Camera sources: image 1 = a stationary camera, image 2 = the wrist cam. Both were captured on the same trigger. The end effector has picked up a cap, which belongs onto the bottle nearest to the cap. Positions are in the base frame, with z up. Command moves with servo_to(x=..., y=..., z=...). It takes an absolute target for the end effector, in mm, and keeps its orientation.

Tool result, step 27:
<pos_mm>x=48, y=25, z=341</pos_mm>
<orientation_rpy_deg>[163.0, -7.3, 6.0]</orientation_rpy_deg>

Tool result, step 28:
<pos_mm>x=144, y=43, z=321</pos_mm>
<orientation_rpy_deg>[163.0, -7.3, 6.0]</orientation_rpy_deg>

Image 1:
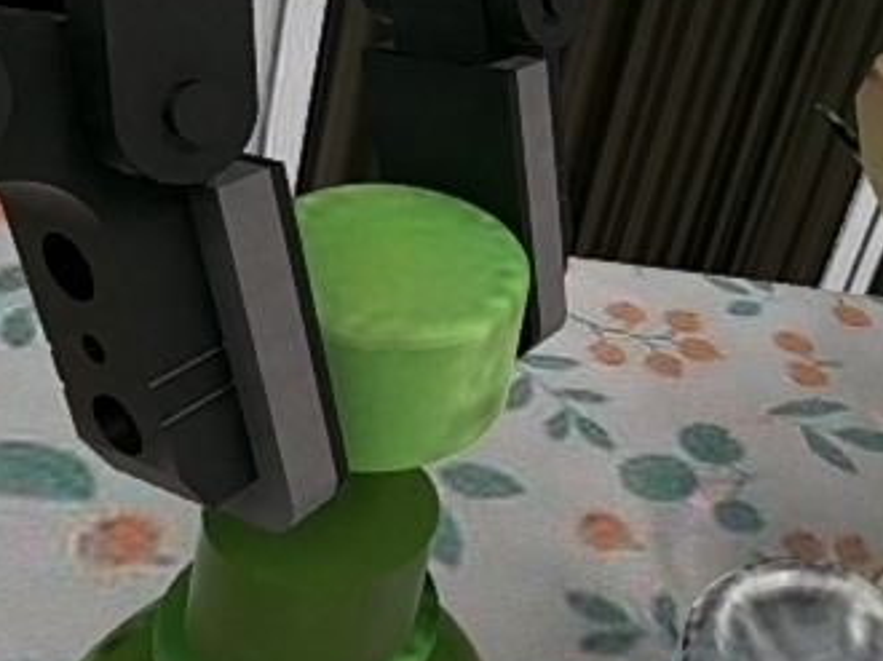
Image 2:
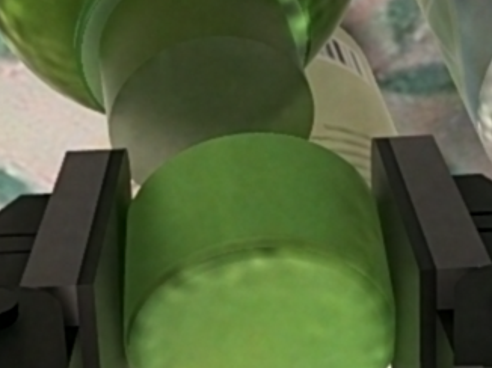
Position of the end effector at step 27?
x=48, y=25, z=341
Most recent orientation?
[163.0, -7.3, 6.0]
